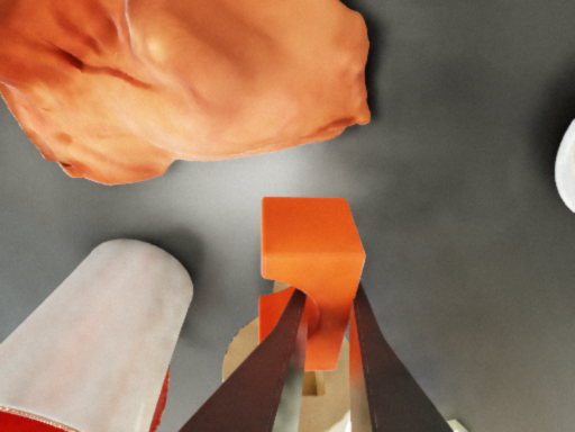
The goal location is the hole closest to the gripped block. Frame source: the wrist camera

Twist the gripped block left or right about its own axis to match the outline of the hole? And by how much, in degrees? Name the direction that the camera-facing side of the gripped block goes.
1° left
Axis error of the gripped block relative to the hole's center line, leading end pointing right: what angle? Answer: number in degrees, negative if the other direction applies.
-1
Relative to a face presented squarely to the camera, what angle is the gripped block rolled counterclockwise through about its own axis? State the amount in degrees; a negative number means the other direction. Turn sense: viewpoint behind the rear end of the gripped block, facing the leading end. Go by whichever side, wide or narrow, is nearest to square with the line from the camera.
11
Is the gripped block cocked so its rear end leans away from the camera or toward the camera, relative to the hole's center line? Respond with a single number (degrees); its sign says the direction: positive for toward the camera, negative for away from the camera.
0
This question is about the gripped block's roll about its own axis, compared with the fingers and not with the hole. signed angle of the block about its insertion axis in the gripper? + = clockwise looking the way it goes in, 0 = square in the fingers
-11°
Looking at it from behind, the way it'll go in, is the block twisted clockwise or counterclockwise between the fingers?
counterclockwise
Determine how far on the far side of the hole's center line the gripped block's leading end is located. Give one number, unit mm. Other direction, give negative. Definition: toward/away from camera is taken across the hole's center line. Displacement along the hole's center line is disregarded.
-10.8
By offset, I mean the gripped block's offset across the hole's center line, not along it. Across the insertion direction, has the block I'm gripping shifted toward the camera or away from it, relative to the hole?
It has shifted toward the camera.
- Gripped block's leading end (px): (294, 338)
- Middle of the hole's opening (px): (291, 364)
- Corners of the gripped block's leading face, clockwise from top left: (258, 309), (324, 308), (336, 371), (258, 373)
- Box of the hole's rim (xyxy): [259, 337, 325, 396]
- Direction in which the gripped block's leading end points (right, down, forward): [-0.06, 0.80, 0.60]
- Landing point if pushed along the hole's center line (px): (289, 386)
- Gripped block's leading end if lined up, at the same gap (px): (296, 316)
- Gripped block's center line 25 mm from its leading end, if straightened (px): (299, 297)
